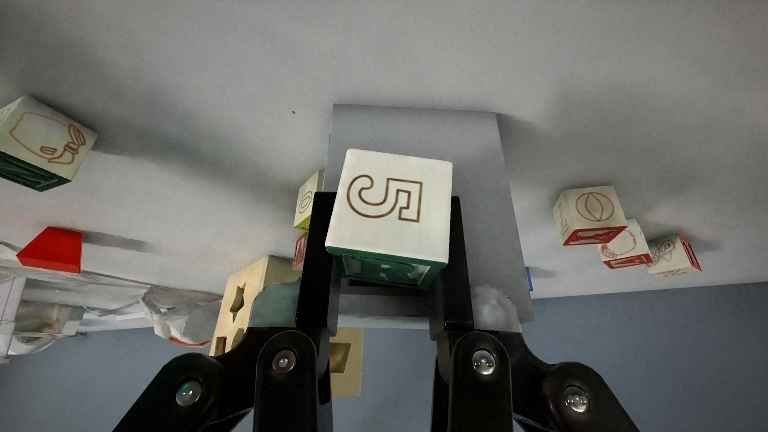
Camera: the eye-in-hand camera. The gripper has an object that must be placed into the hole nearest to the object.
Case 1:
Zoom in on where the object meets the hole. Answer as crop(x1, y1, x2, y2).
crop(290, 150, 470, 330)
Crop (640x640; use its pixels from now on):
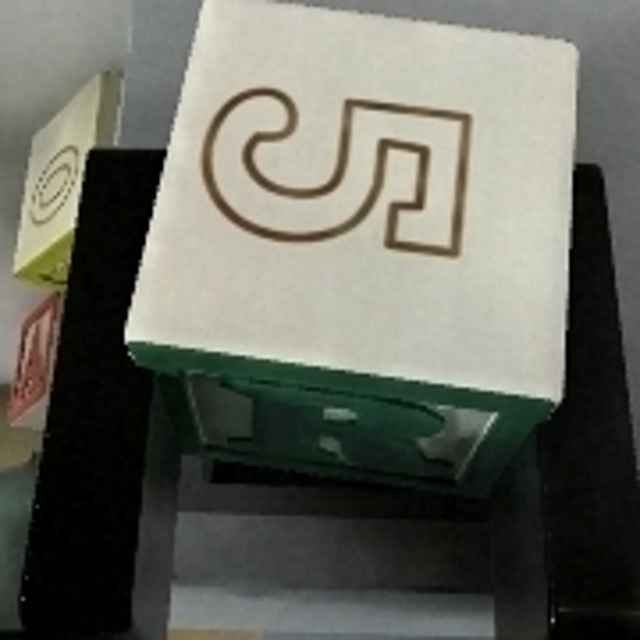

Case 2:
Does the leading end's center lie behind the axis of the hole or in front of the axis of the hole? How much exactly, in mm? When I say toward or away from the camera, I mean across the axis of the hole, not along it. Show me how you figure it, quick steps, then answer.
Leading end at [347, 326], hole at [363, 338]
Gap along the axis ≈ 5.3 mm
Pushed straight in, it lands at [344, 345]
Its miss has a component of 10.1 px toward the viewer
Scale that way ≈ 9.1 px/mm
Offset = 10.1 / 9.1 = 1.1 mm
Answer: 1.1 mm in front

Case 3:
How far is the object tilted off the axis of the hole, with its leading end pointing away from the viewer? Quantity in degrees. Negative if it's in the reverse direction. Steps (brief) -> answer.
If it were straight, the object would be seen about 22° from end-on
It's seen about 21° from end-on
Its back end leans 22 - 21 = 1° toward the viewer, so its leading end points away from the viewer
Answer: 1

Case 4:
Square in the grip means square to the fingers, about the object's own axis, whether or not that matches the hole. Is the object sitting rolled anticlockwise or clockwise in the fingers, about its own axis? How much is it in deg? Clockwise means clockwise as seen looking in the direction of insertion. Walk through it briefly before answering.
Across its leading end, its midline runs from [195, 304] to [501, 348]
Square in the fingers, that would run from [193, 321] to [501, 331]
So it's rolled about 7° clockwise
Answer: 7° clockwise

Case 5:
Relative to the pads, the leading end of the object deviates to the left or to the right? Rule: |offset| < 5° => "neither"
neither

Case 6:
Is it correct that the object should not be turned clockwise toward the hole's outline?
Yes

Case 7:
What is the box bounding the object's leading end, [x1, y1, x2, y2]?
[164, 172, 511, 501]

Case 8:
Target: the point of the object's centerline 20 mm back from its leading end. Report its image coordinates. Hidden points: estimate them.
[359, 238]

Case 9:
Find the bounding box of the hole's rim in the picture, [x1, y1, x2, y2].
[200, 199, 521, 494]

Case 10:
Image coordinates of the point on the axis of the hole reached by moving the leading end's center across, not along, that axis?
[367, 319]
